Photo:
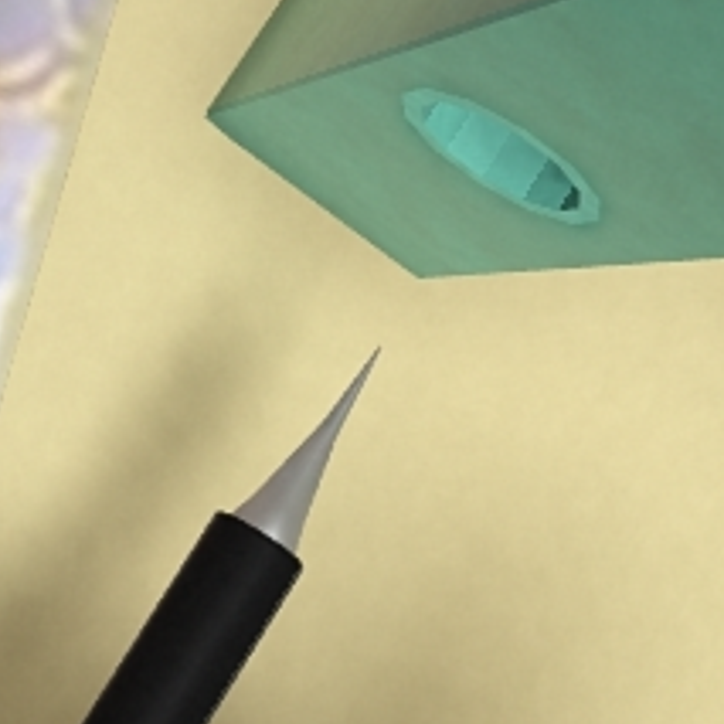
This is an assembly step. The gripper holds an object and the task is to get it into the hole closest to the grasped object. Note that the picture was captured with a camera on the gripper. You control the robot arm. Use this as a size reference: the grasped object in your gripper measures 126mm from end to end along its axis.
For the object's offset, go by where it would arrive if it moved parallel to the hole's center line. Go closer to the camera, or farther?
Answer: Farther.
